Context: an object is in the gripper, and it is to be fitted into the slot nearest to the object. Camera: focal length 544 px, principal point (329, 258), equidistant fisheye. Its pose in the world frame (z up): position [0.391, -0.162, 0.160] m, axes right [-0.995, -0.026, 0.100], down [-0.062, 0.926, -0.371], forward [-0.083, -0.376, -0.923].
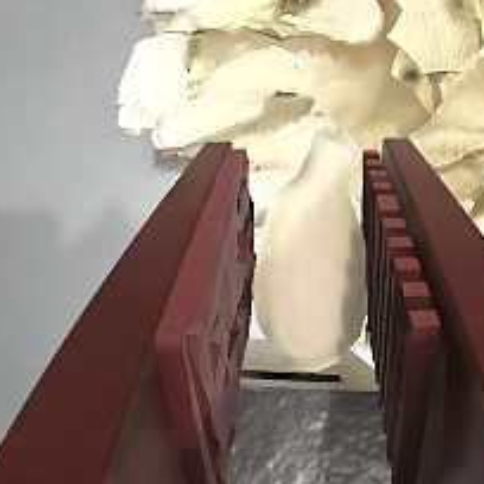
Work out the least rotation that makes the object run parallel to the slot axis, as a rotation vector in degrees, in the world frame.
[-13, 1, 2]
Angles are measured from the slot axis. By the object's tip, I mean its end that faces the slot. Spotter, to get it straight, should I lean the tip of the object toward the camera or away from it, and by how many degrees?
Away from the camera, 13°
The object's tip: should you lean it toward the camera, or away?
away
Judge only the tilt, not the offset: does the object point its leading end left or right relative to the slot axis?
Left
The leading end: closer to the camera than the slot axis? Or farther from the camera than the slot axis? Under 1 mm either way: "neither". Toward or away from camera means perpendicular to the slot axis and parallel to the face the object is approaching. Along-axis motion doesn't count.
Closer
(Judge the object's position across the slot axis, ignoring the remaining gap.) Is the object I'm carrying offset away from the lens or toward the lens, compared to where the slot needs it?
It's offset toward the lens.
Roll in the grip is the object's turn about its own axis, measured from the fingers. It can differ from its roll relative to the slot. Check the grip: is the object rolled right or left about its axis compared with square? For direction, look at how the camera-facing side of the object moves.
Right
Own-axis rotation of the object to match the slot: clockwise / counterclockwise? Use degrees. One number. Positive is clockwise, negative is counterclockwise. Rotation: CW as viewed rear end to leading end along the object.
-3
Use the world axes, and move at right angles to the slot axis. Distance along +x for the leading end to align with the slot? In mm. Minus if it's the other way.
3
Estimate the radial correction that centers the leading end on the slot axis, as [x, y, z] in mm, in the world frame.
[3.3, -2.3, -5.4]
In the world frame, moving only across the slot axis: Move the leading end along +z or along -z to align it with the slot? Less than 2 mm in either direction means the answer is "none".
-z
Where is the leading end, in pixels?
(305, 371)
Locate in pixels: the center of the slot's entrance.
(279, 375)
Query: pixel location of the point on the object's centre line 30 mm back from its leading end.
(328, 157)
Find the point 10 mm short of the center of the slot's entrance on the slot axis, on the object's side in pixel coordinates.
(284, 305)
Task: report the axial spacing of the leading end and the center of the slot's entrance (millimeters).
2 mm
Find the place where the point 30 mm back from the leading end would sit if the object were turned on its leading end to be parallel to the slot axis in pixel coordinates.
(325, 141)
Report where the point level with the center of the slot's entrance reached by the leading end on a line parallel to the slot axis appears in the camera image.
(304, 387)
